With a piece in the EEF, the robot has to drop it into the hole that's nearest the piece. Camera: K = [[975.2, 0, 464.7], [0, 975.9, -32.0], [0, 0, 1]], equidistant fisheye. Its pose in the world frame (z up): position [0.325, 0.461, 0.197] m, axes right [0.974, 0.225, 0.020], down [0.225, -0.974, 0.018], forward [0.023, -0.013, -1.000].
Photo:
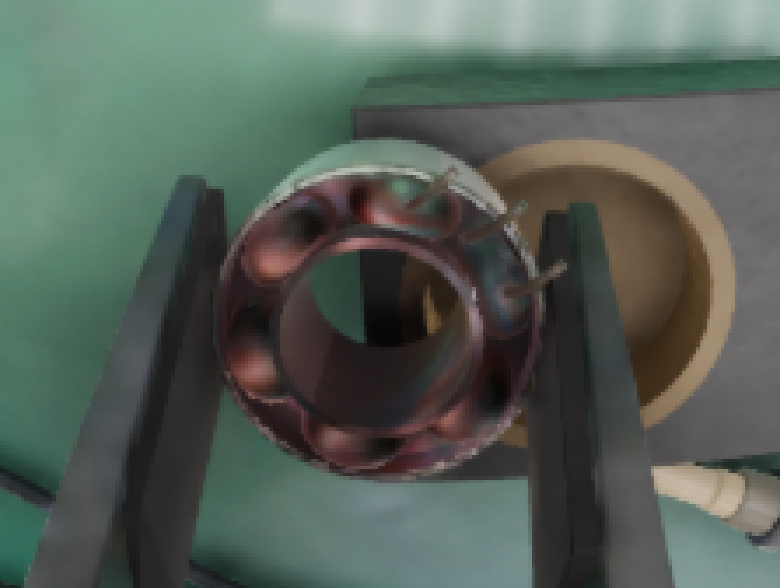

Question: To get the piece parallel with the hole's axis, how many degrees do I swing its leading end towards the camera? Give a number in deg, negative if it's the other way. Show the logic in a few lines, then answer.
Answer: If it were straight, the piece would be seen about 19° from end-on
It's seen about 14° from end-on
Its tail end leans 19 - 14 = 5° towards the camera, so its leading end points away from the camera
Final answer: 5
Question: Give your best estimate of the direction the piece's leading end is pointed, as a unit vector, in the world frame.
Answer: [0.00, -0.10, -1.00]
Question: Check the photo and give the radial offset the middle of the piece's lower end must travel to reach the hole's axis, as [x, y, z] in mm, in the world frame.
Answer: [31.8, 0.0, 0.0]
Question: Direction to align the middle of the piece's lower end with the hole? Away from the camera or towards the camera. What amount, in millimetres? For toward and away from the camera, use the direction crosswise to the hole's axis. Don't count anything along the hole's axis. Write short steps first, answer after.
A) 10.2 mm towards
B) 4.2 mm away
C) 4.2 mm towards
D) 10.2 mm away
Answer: Leading end at (385, 273), hole at (570, 304)
Gap along the axis ≈ 3.7 mm
Pushed straight in, it lands at (387, 266)
Its miss has a component of 56.2 px towards the camera
Scale that way ≈ 5.51 px/mm
Offset = 56.2 / 5.51 = 10.2 mm
Final answer: D
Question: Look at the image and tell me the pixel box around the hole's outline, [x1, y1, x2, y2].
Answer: [425, 165, 711, 430]
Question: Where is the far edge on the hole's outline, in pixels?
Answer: (580, 429)
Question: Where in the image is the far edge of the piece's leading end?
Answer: (401, 400)
